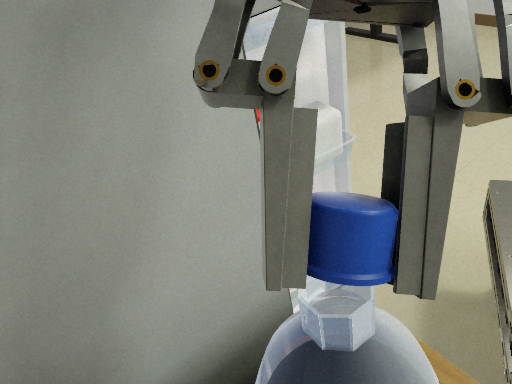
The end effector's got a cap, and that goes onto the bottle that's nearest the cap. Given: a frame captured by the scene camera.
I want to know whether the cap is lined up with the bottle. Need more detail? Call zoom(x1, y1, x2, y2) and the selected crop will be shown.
zoom(240, 160, 440, 360)
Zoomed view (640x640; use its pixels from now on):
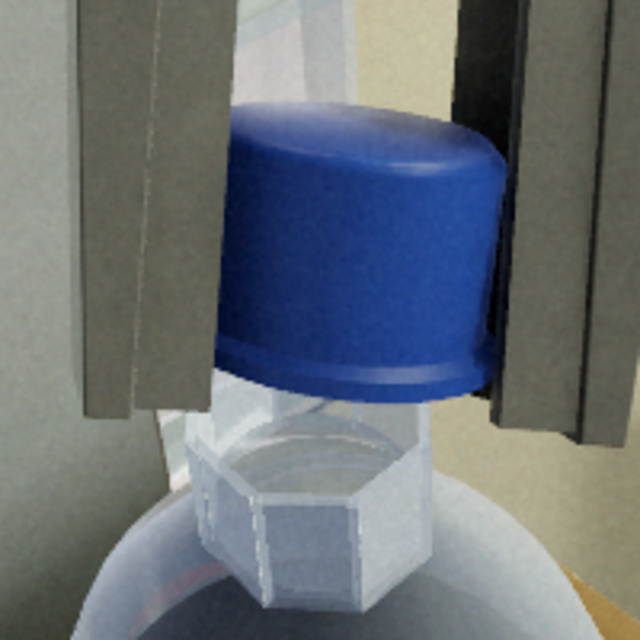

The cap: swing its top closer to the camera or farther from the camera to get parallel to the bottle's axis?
closer

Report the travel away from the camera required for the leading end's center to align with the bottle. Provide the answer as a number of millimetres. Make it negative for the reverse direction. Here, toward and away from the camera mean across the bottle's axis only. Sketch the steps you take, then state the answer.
Leading end at (328, 339), bottle at (305, 404)
Gap along the axis ≈ 9.1 mm
Pushed straight on, it lands at (332, 395)
Its miss has a component of 7.4 px farther from the camera
Scale that way ≈ 7.21 px/mm
Offset = 7.4 / 7.21 = 1.0 mm
=> -1.0

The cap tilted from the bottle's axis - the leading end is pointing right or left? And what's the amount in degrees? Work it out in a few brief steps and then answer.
Leading end at (328, 339)
20 mm back along its center line: (348, 154)
If it were straight, that would be at (318, 198)
The difference has a component of 35.3 px right
At about 10.21 px/mm, that's 35.3 / 10.21 = 3.5 mm
Its top leans asin(3.5 / 20) = 10° that way, so its leading end points left
=> left, 10°
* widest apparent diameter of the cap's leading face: 331 px
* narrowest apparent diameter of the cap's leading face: 107 px
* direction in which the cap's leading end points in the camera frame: [-0.07, 0.98, 0.18]
